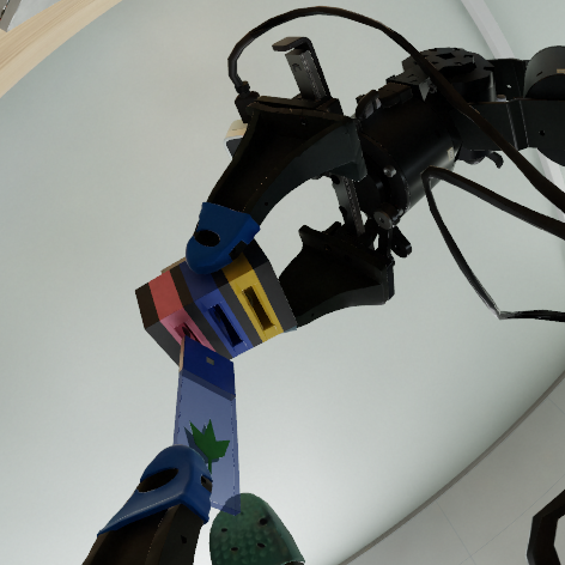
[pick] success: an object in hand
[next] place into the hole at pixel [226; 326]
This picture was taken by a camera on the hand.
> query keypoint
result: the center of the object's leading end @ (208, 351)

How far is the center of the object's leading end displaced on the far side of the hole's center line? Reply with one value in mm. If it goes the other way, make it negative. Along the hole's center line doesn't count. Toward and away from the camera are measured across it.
4.6
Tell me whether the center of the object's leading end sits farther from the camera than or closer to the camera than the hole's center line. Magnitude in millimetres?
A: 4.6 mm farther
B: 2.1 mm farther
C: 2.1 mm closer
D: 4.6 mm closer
A
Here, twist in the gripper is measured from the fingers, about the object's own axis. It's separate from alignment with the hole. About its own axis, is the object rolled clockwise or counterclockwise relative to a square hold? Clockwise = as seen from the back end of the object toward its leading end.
counterclockwise
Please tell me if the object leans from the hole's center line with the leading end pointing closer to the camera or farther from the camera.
farther
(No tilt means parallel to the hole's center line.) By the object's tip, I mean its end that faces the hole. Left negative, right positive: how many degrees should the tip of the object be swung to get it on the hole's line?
-12°
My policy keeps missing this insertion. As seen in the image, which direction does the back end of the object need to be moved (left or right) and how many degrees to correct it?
Right, 12 degrees
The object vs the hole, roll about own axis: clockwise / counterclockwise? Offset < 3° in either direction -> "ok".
counterclockwise
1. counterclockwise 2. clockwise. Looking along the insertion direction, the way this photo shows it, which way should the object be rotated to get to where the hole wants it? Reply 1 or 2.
2
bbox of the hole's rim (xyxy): [209, 306, 241, 344]
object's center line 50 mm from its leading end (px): (207, 439)
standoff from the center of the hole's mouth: 5.5 mm
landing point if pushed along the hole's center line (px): (204, 342)
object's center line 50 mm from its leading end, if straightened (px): (243, 448)
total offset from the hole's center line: 12.3 mm
